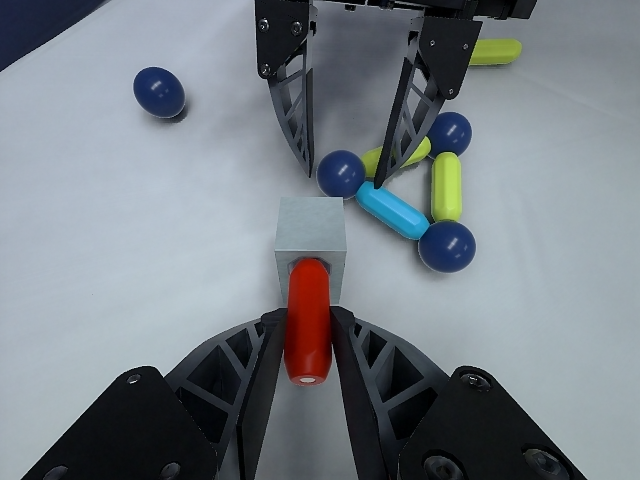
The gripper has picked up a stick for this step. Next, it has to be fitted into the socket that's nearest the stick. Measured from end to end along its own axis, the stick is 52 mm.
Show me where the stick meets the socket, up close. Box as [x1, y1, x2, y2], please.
[180, 220, 390, 430]
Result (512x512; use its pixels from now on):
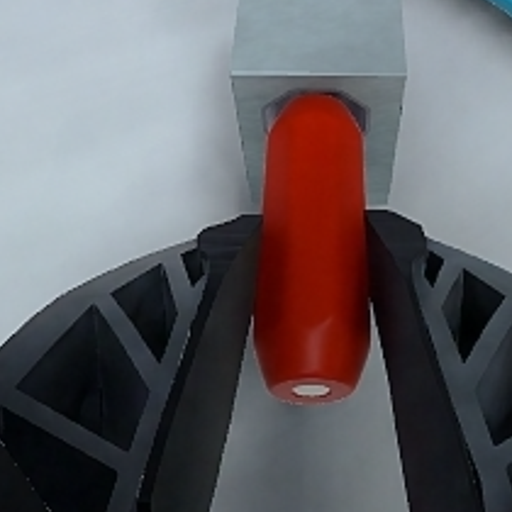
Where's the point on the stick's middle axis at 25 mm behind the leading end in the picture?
[313, 227]
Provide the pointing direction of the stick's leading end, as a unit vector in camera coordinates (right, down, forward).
[-0.01, -0.73, 0.68]
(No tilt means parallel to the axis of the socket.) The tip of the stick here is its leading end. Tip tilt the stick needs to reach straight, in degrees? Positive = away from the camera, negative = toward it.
-3°
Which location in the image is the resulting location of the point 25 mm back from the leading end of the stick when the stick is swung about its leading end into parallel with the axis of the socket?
[312, 230]
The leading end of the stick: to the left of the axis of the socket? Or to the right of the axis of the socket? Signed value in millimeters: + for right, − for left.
-0.2
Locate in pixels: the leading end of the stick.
[315, 113]
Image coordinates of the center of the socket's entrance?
[316, 121]
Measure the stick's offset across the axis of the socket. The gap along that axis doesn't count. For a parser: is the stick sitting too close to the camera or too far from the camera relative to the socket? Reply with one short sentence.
It is too close to the camera.
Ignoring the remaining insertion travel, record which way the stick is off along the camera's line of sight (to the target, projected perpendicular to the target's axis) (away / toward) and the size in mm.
Toward, 5.6 mm
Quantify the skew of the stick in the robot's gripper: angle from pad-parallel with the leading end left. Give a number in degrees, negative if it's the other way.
0
